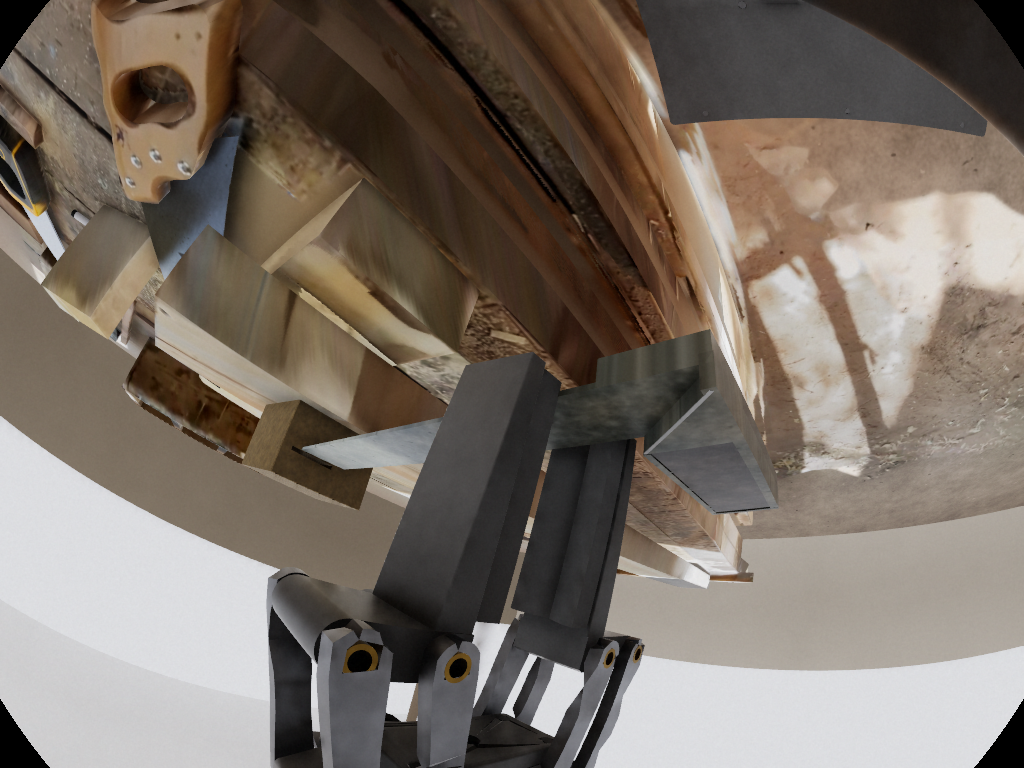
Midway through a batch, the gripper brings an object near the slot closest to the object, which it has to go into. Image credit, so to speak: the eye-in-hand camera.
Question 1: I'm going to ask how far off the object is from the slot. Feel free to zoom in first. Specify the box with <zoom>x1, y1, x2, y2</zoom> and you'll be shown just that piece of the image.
<zoom>260, 350, 460, 550</zoom>
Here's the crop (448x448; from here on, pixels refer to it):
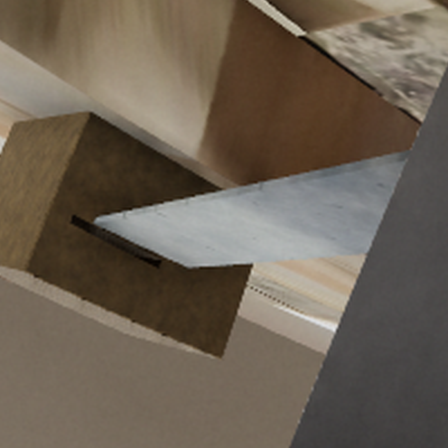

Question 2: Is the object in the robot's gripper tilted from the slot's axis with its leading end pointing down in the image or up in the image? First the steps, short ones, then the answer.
Leading end at [142, 243]
50 mm back along its center line: [237, 231]
If it were straight, that would be at [258, 255]
The difference has a component of 21.8 px up in the image
At about 4.95 px/mm, that's 21.8 / 4.95 = 4.4 mm
Its rear end leans asin(4.4 / 50) = 5° that way, so its leading end points down in the image
Final answer: down

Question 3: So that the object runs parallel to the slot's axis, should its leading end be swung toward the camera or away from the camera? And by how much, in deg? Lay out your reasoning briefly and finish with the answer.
Leading end at [142, 243]
50 mm back along its center line: [237, 231]
If it were straight, that would be at [258, 255]
The difference has a component of 21.8 px toward the camera
At about 4.02 px/mm, that's 21.8 / 4.02 = 5.4 mm
Its rear end leans asin(5.4 / 50) = 6° that way, so its leading end points away from the camera
Final answer: 6° toward

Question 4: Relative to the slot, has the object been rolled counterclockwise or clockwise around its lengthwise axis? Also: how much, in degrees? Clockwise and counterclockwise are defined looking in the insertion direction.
0°

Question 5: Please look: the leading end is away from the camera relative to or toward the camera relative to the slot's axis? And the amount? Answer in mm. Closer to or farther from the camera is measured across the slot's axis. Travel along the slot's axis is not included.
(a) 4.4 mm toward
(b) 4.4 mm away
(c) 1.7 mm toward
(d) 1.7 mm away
d

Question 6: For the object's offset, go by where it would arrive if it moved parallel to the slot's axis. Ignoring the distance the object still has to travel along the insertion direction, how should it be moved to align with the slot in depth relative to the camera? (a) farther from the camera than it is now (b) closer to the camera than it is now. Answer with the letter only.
b
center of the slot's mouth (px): [116, 242]
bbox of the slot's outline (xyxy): [69, 214, 162, 268]
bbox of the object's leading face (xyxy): [93, 217, 190, 267]
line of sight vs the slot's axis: 27°
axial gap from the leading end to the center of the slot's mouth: 10.8 mm
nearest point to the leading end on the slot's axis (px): [136, 244]
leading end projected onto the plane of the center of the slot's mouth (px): [122, 241]
